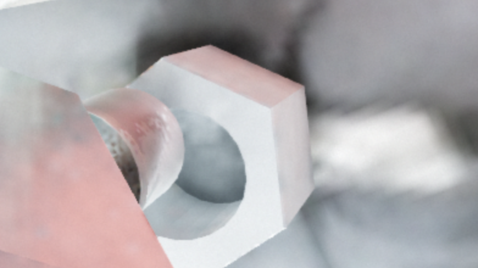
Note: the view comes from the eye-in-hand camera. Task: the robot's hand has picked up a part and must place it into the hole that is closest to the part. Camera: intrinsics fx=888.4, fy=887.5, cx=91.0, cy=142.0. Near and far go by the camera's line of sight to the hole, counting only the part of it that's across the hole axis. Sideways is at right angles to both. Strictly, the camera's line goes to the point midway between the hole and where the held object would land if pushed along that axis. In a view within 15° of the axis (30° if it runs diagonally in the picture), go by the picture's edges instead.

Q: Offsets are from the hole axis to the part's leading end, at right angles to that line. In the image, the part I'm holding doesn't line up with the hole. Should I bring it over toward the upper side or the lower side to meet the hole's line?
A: lower

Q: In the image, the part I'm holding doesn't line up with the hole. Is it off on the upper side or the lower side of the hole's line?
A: upper

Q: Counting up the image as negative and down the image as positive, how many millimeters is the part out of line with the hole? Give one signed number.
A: -8.4 mm

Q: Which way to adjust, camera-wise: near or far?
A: Near.

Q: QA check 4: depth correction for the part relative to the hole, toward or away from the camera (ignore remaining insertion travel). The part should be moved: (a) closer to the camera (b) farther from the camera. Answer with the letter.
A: a
